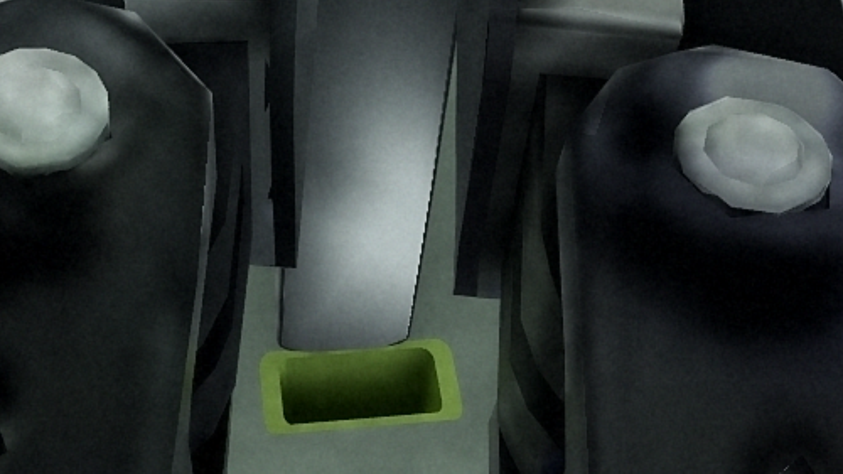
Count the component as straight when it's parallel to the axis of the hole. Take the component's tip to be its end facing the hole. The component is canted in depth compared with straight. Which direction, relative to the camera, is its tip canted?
Toward the camera

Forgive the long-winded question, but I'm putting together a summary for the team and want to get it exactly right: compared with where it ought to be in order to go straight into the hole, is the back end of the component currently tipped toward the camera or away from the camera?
Away

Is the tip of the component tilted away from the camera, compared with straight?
No

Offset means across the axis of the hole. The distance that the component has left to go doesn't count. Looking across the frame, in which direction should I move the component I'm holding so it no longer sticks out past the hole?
To the right.

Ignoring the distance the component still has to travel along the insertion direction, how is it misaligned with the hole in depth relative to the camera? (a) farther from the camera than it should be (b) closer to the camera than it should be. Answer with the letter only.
b

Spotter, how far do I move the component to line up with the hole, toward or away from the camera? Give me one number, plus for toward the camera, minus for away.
-9.5 mm
